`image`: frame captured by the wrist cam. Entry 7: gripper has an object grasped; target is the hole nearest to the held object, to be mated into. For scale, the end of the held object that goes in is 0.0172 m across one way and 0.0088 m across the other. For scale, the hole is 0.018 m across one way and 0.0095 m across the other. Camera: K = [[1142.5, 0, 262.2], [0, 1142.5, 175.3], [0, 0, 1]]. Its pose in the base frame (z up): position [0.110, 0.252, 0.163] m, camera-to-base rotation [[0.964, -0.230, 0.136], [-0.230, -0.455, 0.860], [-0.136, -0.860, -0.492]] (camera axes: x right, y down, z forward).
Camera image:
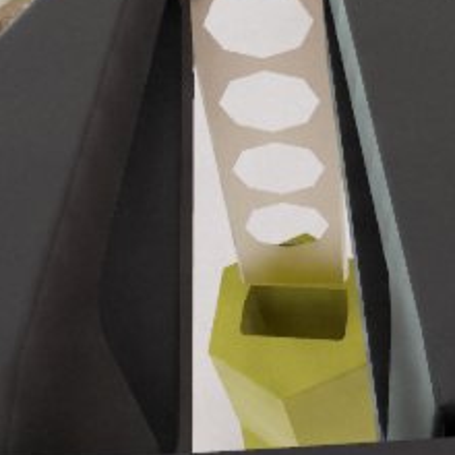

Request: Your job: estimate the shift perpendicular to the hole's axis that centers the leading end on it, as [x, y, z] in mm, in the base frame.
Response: [-2.3, -2.5, -1.5]

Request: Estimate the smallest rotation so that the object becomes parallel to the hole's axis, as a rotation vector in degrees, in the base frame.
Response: [-1, -4, -2]

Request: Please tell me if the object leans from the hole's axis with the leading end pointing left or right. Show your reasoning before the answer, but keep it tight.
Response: Leading end at [295, 264]
50 mm back along its center line: [269, 64]
If it were straight, that would be at [241, 68]
The difference has a component of 27.9 px right
At about 7.89 px/mm, that's 27.9 / 7.89 = 3.5 mm
Its back end leans asin(3.5 / 50) = 4° that way, so its leading end points left
Answer: left

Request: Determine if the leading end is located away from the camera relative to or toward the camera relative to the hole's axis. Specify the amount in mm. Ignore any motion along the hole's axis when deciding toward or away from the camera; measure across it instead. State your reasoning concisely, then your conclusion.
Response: Leading end at [295, 264], hole at [294, 312]
Gap along the axis ≈ 9.7 mm
Pushed straight in, it lands at [302, 293]
Its miss has a component of 15.9 px away from the camera
Scale that way ≈ 5.22 px/mm
Offset = 15.9 / 5.22 = 3.0 mm
Answer: 3.0 mm away

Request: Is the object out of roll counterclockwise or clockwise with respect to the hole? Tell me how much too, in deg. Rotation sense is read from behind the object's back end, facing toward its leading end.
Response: 6° counterclockwise

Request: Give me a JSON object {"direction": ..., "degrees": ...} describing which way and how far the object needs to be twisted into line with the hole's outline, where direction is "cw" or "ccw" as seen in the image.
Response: {"direction": "cw", "degrees": 6}

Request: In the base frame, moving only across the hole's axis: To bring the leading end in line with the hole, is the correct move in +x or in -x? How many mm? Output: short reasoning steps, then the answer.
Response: Move right ≈ -2.2 mm, along [0.99, -0.10, 0.10]
Move away from the camera ≈ -3.0 mm, along [0.05, 0.91, 0.42]
x: -2.2 × 0.99 + -3.0 × 0.05 = -2.3 mm
Answer: 2.3 mm -x

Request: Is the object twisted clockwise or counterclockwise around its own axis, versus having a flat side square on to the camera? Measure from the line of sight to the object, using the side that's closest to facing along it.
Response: clockwise
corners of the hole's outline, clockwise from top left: [246, 284], [350, 289], [344, 340], [238, 334]
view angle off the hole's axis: 29°
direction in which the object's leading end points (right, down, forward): [0.09, 0.57, 0.82]
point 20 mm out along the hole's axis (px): [277, 251]
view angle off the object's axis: 31°
